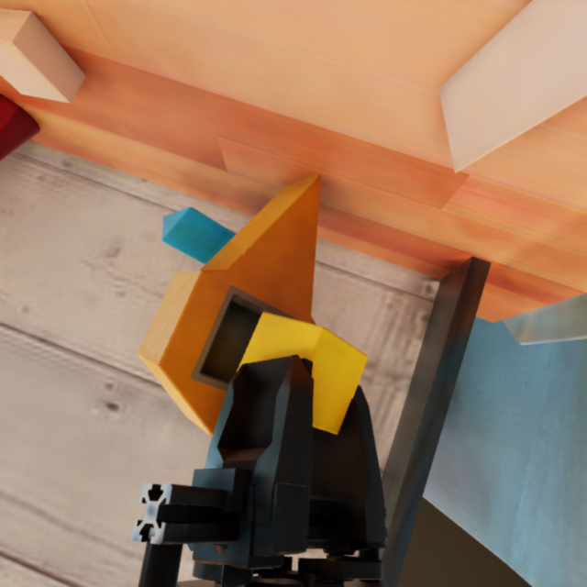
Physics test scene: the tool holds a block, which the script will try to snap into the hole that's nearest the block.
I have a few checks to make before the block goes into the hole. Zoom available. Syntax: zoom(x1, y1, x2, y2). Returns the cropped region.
zoom(140, 240, 360, 460)
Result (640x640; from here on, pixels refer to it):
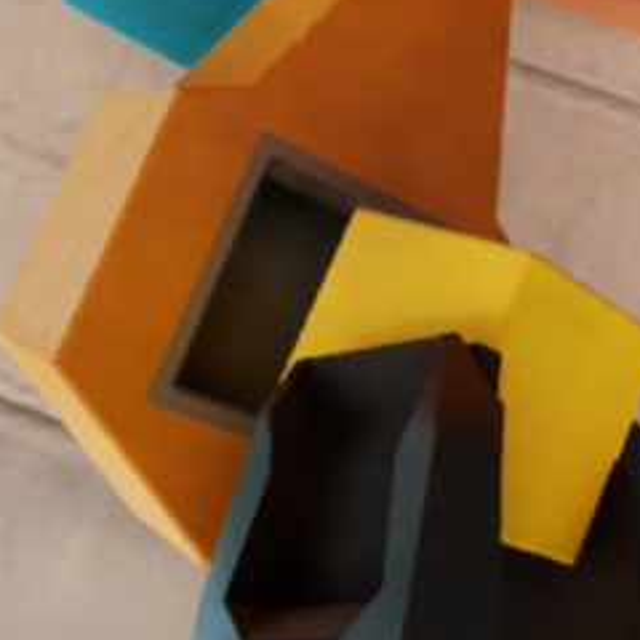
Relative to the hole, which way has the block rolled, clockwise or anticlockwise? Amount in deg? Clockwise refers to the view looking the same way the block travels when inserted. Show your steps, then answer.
Across its leading end, its midline runs from (338, 460) to (426, 248)
Matched to the hole, that would run from (339, 460) to (425, 247)
So it's rolled about 1° clockwise
=> 1 degree clockwise
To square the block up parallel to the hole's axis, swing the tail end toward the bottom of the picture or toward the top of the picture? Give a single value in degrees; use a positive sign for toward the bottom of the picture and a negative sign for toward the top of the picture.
-3
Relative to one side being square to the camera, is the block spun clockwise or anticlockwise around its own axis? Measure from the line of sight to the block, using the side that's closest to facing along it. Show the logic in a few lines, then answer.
Across its leading end, its midline runs from (338, 460) to (426, 248)
Square to the camera, that would run from (342, 461) to (423, 246)
So it's rolled about 3° clockwise
=> clockwise
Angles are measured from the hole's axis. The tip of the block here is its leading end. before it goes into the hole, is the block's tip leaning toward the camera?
yes
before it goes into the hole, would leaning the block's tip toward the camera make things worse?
yes
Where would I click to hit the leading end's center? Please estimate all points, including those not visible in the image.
(383, 352)
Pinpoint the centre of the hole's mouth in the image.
(323, 312)
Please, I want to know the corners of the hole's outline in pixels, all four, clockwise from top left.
(270, 153), (453, 247), (372, 461), (169, 388)
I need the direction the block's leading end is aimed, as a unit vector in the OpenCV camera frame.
[-0.71, -0.13, 0.69]
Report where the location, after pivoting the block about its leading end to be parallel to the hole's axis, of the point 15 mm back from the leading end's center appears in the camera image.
(451, 372)
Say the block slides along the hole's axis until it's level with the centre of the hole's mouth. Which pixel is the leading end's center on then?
(318, 332)
